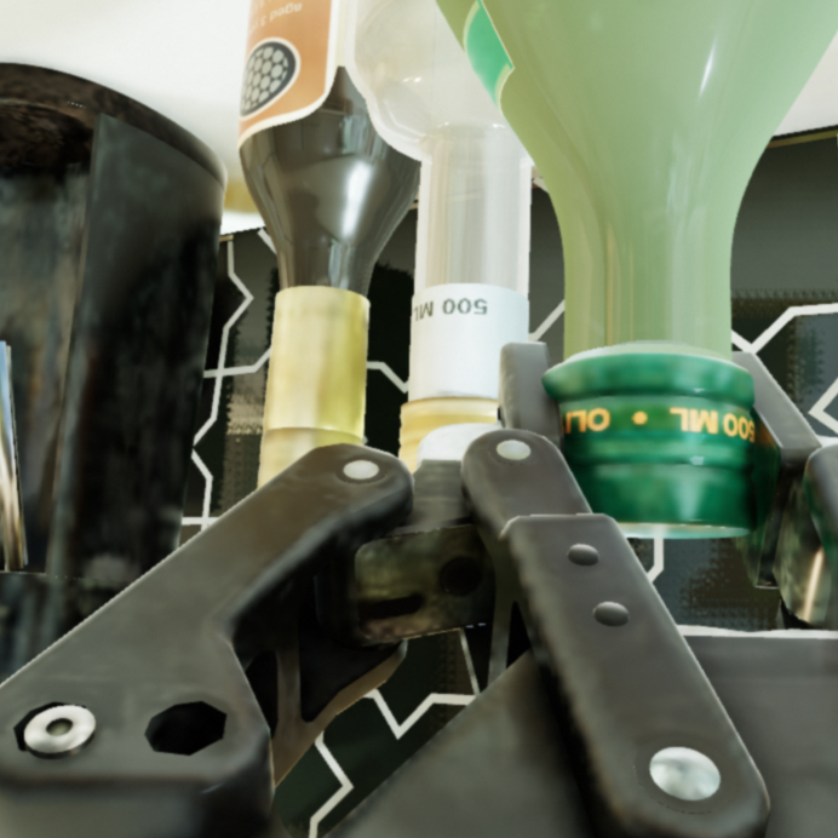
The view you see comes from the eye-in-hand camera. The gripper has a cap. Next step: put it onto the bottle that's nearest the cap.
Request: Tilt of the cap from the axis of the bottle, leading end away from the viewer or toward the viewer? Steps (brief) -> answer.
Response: If it were straight, the cap would be seen about 76° from end-on
It's seen about 78° from end-on
Its rear end leans 78 - 76 = 2° away from the viewer, so its leading end points toward the viewer
Answer: Toward
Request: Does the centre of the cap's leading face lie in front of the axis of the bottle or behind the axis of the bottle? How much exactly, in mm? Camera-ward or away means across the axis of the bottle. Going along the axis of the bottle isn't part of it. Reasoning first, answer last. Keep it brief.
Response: Leading end at [645, 374], bottle at [646, 366]
Gap along the axis ≈ 2.3 mm
Pushed straight on, it lands at [645, 359]
Its miss has a component of 6.5 px toward the viewer
Scale that way ≈ 1.69 px/mm
Offset = 6.5 / 1.69 = 3.8 mm
Answer: In front, 3.8 mm
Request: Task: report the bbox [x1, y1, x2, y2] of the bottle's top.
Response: [563, 343, 733, 385]
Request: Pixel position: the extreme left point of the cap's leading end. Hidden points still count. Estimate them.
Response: [540, 375]
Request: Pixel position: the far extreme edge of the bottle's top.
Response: [646, 385]
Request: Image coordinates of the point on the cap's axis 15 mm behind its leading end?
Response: [645, 475]
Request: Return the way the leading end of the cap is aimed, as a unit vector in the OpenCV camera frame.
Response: [0.04, -0.98, 0.21]
